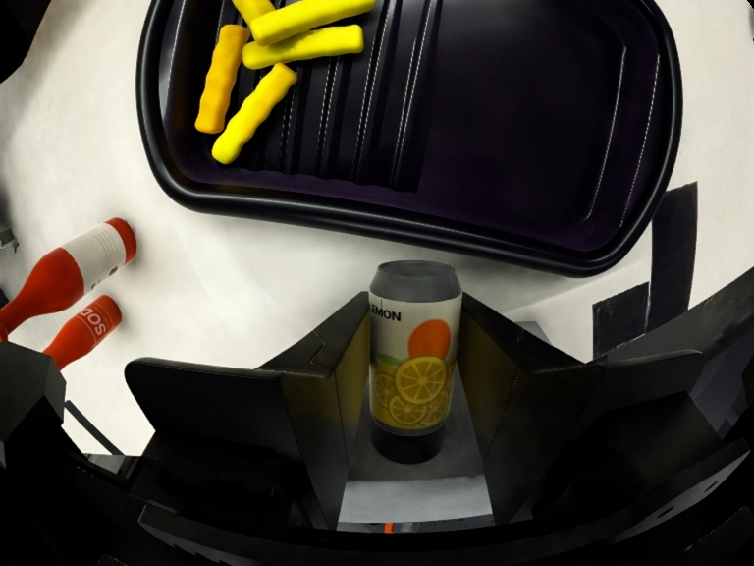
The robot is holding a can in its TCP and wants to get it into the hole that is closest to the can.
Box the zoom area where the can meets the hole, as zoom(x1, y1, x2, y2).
zoom(240, 180, 560, 500)
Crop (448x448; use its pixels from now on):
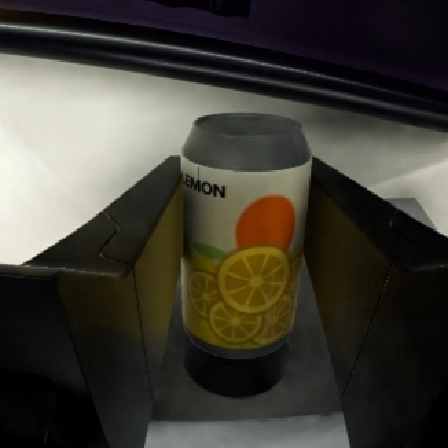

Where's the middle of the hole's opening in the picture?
(236, 352)

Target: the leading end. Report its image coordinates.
(237, 325)

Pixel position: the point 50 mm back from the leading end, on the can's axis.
(246, 134)

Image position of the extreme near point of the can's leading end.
(232, 360)

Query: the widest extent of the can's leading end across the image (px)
109 px

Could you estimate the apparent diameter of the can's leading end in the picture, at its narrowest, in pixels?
65 px

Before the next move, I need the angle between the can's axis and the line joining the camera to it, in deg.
52°

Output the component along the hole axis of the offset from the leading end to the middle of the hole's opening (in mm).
9.6 mm

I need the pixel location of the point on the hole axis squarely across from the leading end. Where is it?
(238, 330)

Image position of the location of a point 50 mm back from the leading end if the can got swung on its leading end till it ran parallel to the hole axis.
(254, 153)

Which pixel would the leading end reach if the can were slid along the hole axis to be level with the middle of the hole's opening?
(235, 347)

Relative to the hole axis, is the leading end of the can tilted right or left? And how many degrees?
Right, 2°

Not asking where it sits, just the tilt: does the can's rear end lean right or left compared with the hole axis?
Left

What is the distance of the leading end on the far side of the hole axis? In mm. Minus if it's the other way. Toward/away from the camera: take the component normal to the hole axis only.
+1.8

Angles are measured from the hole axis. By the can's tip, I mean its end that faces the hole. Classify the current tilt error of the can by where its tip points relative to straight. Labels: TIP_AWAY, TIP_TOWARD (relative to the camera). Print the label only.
TIP_TOWARD
